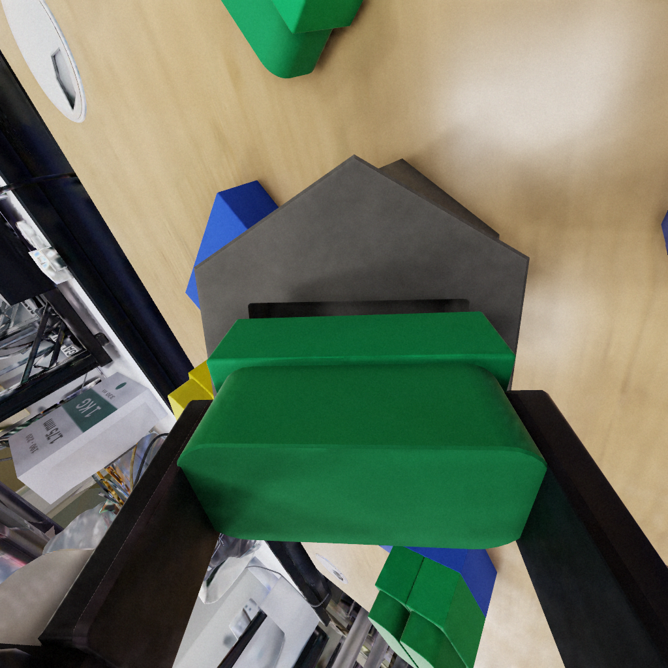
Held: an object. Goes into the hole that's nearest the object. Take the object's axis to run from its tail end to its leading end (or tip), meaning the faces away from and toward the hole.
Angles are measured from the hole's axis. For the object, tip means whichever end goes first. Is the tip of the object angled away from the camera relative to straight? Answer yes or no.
no
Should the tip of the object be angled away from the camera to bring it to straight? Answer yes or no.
yes
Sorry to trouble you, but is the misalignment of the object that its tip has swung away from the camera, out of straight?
No
